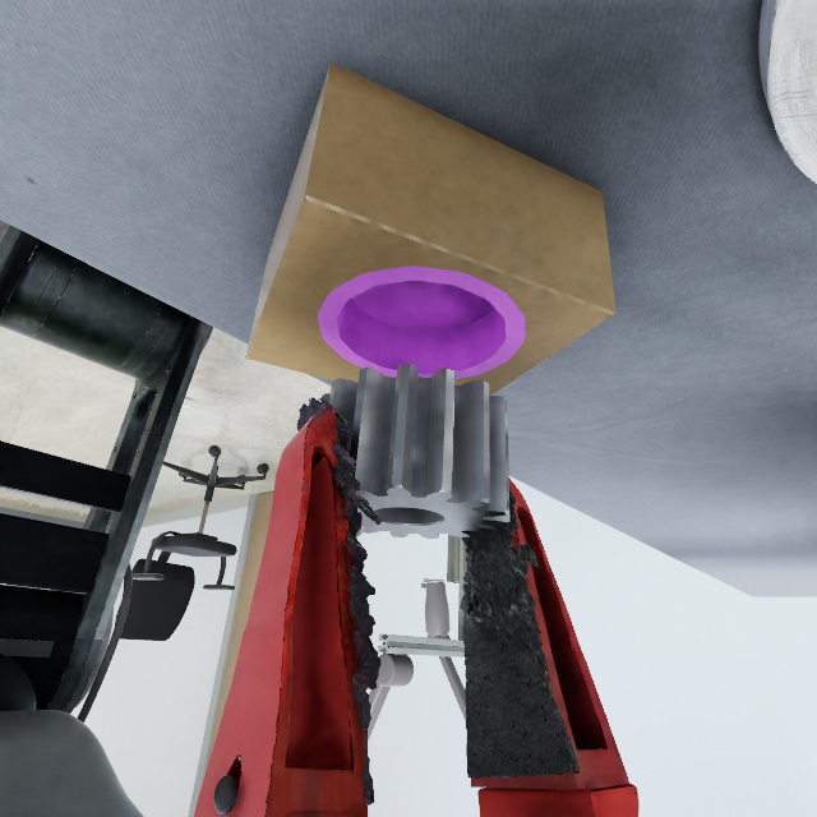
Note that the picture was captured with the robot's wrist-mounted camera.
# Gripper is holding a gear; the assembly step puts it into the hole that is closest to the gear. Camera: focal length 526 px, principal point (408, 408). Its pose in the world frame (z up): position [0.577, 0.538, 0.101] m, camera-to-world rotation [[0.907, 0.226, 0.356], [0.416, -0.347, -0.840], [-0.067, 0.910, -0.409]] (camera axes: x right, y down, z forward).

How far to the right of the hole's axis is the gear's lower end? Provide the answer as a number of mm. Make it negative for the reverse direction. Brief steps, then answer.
Leading end at (414, 409), hole at (420, 334)
Gap along the axis ≈ 24.9 mm
Pushed straight in, it lands at (420, 318)
Its miss has a component of 1.1 px left
Scale that way ≈ 3.92 px/mm
Offset = 1.1 / 3.92 = 0.3 mm
Final answer: -0.3

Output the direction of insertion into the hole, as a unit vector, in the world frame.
[0.00, 0.00, -1.00]

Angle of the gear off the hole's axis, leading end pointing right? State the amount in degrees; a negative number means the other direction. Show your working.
Leading end at (414, 409)
20 mm back along its center line: (409, 494)
If it were straight, that would be at (408, 494)
The difference has a component of 0.3 px right
At about 4.68 px/mm, that's 0.3 / 4.68 = 0.1 mm
Its back end leans asin(0.1 / 20) = 0° that way
Final answer: 0

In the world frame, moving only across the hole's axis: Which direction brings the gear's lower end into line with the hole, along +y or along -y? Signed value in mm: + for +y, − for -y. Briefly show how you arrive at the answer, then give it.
Move right ≈ 0.3 mm, along [0.92, 0.40, 0.00]
Move to the far side ≈ 7.1 mm, along [0.40, -0.92, 0.00]
y: 0.3 × 0.4 + 7.1 × -0.92 = -6.4 mm
Final answer: -6.4

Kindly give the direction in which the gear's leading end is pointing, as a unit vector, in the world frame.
[0.01, -0.02, -1.00]

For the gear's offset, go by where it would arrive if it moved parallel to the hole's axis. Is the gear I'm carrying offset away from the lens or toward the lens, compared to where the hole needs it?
It's offset toward the lens.

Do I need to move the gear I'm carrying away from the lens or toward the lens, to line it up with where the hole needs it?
I need to move it away from the lens.

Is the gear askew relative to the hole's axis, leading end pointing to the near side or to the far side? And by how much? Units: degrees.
Far side, 1°

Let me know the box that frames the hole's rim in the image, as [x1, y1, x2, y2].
[337, 280, 505, 373]

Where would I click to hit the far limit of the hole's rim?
(418, 373)

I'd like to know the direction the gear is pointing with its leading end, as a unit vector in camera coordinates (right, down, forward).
[0.06, -0.90, 0.43]

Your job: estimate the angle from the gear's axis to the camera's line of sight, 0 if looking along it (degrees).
65°

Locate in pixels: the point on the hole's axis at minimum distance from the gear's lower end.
(415, 421)
